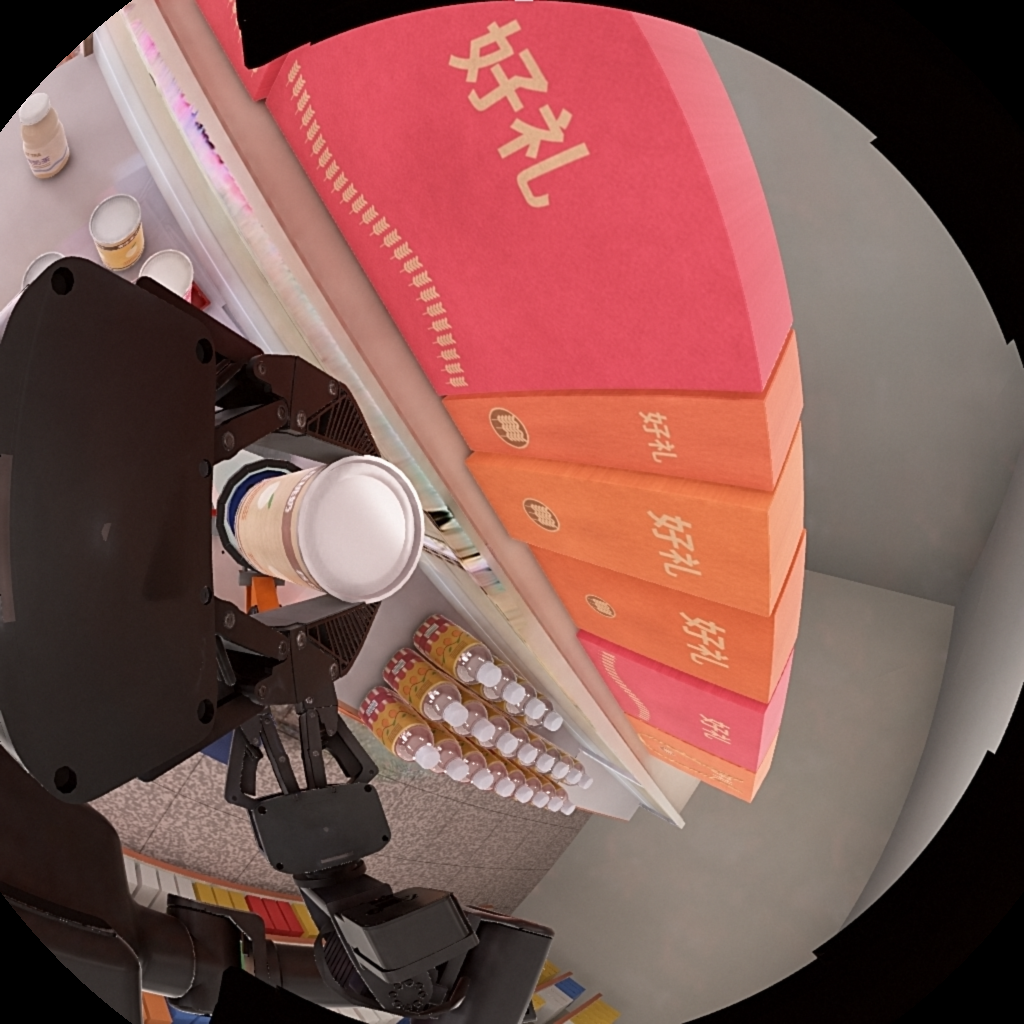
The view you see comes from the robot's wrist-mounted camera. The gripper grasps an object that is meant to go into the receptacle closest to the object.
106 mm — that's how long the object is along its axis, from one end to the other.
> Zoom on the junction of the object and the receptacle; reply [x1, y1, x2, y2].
[140, 440, 390, 690]
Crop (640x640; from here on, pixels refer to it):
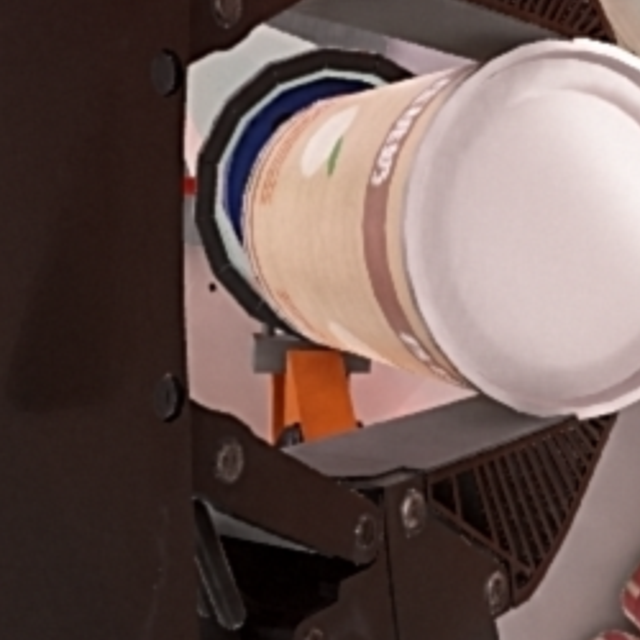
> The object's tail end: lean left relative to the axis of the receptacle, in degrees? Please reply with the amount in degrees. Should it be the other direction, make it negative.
-9
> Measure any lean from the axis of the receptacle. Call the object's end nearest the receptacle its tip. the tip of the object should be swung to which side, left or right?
right
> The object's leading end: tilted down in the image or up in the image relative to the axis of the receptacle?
down
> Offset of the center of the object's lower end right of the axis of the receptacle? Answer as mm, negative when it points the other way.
+0.5
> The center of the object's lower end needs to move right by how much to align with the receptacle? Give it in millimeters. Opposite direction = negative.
-0.5
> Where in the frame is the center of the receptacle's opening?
(336, 197)
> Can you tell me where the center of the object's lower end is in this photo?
(361, 222)
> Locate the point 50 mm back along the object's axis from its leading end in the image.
(442, 225)
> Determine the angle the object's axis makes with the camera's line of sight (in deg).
20°
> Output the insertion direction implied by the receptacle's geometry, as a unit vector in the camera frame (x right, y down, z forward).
[-0.66, -0.17, 0.73]
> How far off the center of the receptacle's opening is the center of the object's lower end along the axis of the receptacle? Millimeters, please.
Hard to tell from this far: roughly 19 to 51 mm. A closer look would settle it.
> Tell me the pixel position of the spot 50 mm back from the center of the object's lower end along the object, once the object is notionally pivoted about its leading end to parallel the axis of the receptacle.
(412, 273)
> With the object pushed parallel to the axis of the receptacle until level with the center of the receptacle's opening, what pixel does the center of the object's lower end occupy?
(338, 199)
